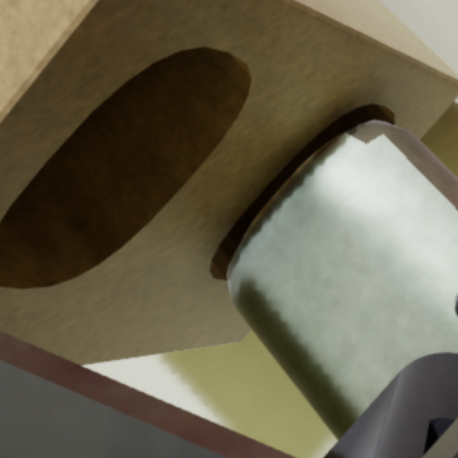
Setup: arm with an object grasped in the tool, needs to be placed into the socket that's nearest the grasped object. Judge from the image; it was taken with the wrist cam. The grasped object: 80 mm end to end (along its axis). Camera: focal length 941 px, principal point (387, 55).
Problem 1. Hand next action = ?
Move the object 4 mm away from the camera. Then push it straight in.
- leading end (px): (302, 192)
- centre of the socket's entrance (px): (305, 194)
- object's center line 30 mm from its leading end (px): (405, 310)
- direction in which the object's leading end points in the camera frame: [-0.65, -0.63, 0.43]
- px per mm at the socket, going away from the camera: 2.0
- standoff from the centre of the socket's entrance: 1 mm
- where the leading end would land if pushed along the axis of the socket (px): (299, 188)
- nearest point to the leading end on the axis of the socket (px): (309, 198)
